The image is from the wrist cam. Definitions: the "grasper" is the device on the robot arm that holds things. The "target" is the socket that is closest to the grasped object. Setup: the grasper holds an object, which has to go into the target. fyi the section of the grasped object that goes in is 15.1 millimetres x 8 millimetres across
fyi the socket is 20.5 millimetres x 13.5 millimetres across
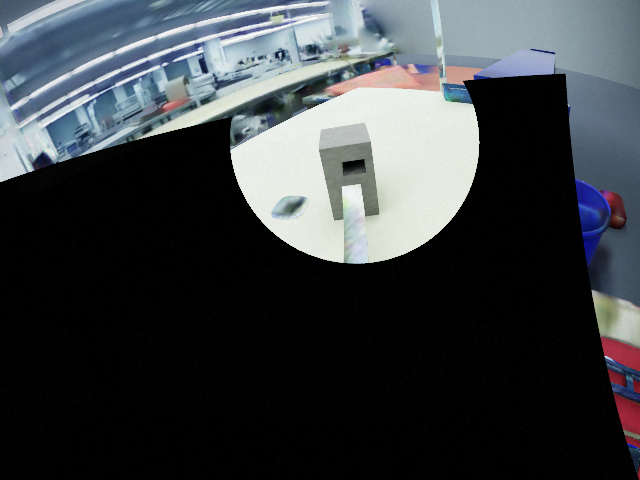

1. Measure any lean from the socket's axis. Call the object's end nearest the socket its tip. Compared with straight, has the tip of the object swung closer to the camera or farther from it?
closer
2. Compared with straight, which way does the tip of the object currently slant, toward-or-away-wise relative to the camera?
Toward the camera
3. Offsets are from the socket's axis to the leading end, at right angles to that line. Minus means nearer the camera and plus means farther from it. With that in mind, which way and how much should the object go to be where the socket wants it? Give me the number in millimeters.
-5.6 mm
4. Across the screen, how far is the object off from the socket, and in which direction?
3.9 mm to the left
